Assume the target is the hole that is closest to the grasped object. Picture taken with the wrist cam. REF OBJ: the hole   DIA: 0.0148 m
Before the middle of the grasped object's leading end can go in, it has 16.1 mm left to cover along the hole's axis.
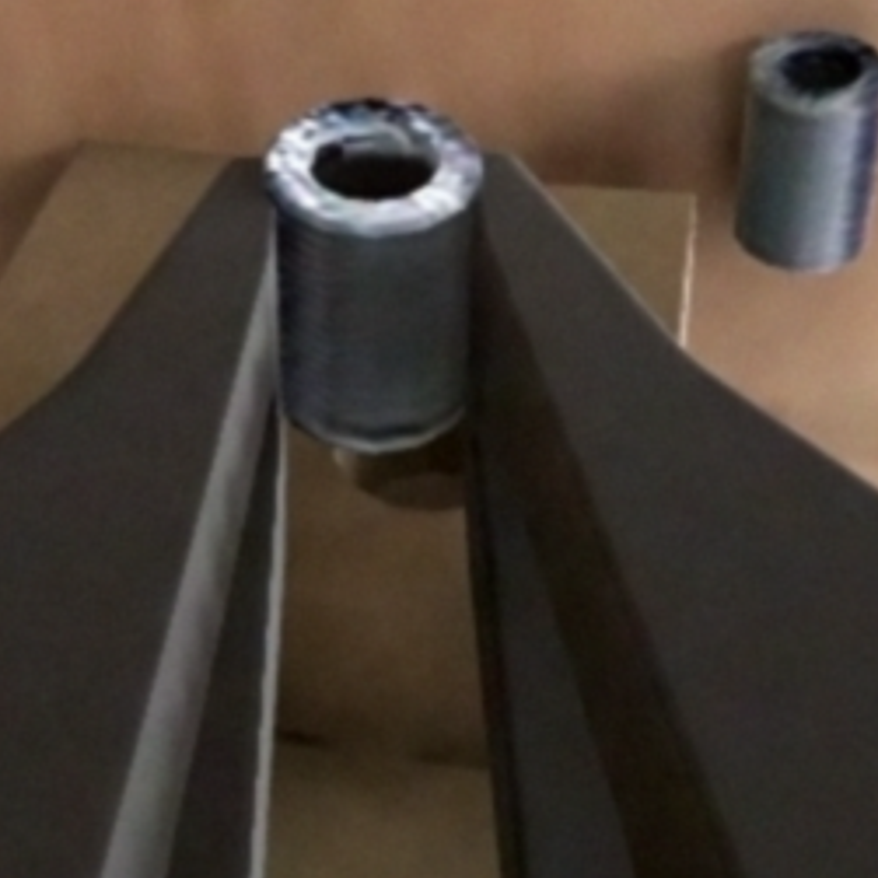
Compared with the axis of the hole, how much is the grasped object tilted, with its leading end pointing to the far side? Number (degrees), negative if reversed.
3
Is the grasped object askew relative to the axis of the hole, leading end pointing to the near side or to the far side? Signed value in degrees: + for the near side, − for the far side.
-3
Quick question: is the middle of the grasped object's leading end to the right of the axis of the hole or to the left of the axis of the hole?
Left
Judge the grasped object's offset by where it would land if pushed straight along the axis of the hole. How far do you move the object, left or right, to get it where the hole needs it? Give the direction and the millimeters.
4.0 mm right
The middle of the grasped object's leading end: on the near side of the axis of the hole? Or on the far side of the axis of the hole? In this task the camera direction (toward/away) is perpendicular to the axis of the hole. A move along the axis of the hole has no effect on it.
Near side
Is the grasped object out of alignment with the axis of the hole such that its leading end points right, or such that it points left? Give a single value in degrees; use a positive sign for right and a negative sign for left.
-2
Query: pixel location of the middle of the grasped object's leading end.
(372, 384)
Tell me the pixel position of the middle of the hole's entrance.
(433, 439)
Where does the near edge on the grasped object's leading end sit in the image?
(373, 458)
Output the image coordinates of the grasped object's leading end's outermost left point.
(271, 385)
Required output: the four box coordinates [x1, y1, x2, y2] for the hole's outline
[334, 373, 534, 511]
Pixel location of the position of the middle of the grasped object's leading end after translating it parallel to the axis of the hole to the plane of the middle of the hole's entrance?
(380, 551)
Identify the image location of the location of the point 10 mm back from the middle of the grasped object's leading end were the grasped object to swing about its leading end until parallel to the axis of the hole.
(367, 264)
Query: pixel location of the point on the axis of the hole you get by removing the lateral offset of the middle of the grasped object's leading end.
(430, 273)
